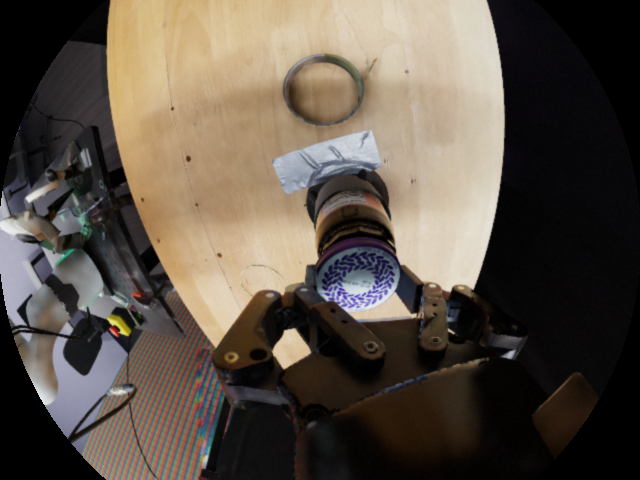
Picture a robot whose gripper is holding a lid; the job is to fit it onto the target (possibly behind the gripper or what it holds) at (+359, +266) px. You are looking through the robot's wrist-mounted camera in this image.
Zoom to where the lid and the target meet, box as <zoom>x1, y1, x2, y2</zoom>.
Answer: <zoom>290, 210, 450, 370</zoom>
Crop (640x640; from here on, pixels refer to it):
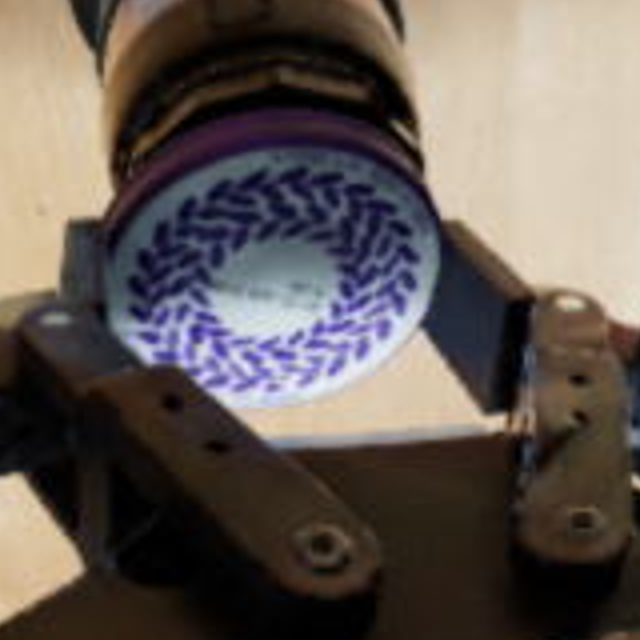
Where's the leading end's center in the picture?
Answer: (268, 261)
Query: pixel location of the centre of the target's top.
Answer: (276, 225)
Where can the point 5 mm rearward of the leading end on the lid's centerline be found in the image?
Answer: (272, 278)
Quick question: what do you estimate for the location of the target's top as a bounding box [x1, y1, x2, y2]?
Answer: [118, 84, 431, 338]
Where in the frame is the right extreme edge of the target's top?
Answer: (431, 200)
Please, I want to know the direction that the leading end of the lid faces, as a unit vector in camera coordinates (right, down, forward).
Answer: [-0.02, -0.49, 0.87]
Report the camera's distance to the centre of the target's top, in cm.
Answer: 16.7 cm
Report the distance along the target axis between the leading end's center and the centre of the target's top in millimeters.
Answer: 3 mm
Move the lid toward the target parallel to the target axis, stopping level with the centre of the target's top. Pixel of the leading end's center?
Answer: (266, 251)
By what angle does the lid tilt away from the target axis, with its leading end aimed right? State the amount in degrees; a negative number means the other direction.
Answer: -4
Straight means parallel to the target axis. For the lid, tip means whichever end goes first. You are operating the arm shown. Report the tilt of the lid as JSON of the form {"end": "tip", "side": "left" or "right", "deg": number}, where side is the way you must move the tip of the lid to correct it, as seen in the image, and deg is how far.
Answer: {"end": "tip", "side": "right", "deg": 4}
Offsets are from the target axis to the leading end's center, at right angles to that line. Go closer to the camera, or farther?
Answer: Closer.
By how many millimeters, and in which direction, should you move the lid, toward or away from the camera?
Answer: 6 mm toward the camera
